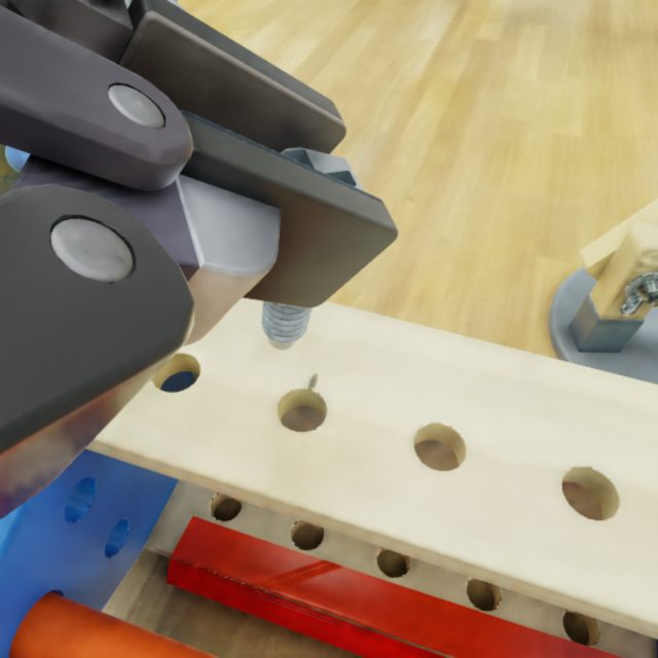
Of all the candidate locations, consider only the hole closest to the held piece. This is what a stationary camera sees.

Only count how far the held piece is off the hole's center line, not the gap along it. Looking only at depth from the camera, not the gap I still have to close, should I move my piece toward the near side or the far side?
Toward the near side.
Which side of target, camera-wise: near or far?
Far.
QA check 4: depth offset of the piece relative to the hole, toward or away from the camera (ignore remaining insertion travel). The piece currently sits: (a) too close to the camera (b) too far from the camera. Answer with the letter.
b
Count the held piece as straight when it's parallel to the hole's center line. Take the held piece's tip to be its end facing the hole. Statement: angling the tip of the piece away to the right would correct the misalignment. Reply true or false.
true
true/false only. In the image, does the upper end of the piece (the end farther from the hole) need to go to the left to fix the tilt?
true
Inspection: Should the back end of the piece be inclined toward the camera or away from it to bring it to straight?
The back end should be inclined 9° away from the camera.
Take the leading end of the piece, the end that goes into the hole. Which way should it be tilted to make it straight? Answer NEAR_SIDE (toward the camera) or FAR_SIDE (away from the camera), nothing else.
NEAR_SIDE
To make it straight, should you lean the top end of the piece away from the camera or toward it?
away
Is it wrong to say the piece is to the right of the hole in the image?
Yes
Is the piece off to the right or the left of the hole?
It's off to the left.
